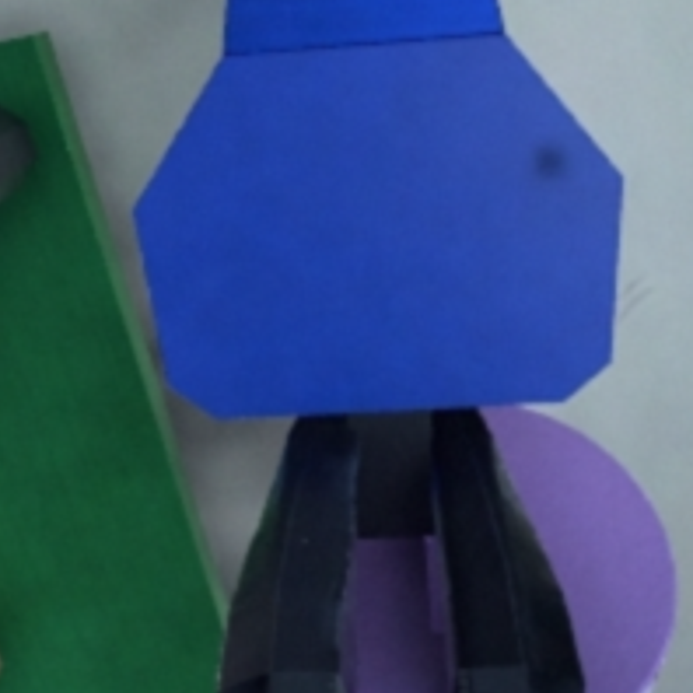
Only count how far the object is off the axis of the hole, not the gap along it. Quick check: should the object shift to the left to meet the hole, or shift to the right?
It should shift to the right.
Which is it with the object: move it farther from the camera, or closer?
Move it closer to the camera, 6.8 mm.
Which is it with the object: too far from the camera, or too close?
Too far from the camera, 6.8 mm.
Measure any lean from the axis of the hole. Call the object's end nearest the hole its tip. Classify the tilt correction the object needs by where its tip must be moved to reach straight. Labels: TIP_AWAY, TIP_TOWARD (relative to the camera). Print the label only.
TIP_AWAY
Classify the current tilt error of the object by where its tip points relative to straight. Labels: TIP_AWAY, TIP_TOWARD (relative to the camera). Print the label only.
TIP_TOWARD
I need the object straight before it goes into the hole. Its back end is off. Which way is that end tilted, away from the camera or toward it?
Away from the camera.
